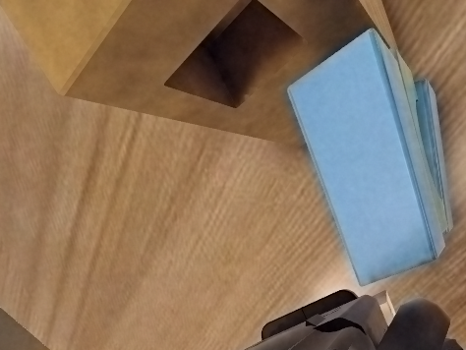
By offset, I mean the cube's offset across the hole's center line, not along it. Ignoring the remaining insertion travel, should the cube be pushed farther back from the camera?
Yes.
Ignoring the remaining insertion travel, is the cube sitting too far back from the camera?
No.
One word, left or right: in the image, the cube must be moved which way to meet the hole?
right
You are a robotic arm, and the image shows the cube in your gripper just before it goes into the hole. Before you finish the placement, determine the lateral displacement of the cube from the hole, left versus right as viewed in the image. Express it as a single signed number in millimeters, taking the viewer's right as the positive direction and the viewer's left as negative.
-2.8 mm
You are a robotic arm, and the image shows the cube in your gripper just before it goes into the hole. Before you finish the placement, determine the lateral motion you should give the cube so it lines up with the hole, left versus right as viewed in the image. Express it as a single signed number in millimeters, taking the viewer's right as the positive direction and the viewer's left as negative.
+2.8 mm
